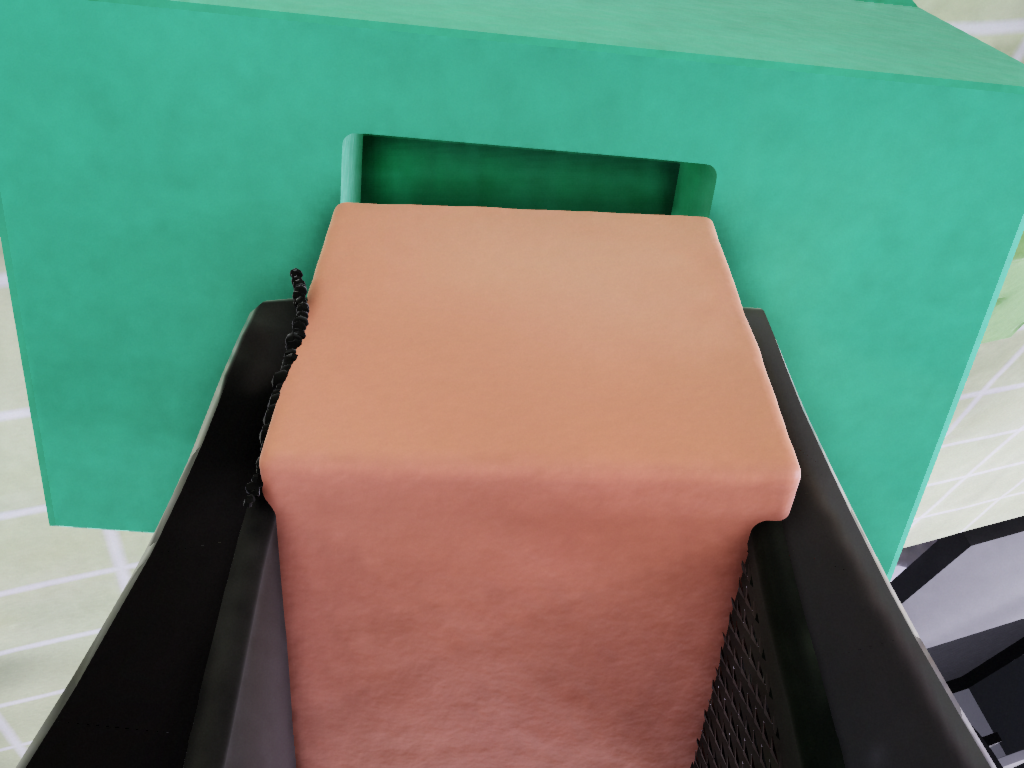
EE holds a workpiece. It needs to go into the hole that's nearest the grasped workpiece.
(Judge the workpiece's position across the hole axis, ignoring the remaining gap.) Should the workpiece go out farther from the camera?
No
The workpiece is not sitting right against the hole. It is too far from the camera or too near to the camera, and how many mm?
Too far from the camera, by 2 mm.
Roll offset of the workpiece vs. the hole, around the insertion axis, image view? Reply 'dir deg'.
ccw 2.8
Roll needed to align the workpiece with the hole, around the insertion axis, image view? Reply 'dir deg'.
cw 2.8
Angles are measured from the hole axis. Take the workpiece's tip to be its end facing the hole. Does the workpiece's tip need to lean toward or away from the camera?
It needs to lean away from the camera.
